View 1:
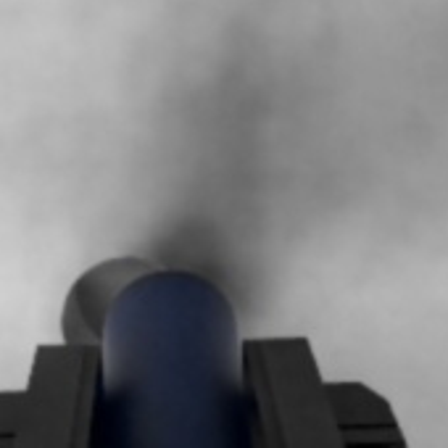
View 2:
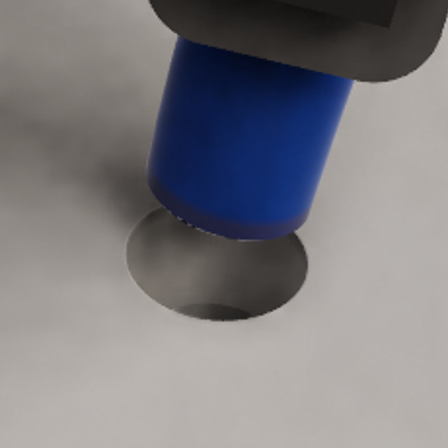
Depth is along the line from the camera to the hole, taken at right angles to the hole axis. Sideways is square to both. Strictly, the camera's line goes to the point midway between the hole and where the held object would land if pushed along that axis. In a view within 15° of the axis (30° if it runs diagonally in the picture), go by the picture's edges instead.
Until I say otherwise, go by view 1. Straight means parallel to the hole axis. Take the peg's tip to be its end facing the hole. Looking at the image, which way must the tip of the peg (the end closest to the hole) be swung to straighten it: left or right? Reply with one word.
right
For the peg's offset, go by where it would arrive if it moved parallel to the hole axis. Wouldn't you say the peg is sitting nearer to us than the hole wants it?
Yes
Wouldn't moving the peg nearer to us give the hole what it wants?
No
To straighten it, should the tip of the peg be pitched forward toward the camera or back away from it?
The tip should be pitched back away from the camera.
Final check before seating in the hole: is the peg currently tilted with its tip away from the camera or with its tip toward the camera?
It is tilted with its tip 6.5° toward the camera.
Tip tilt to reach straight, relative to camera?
6.5° away from the camera.
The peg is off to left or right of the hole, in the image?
Right
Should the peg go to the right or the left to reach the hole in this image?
The left
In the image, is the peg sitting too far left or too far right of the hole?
Right
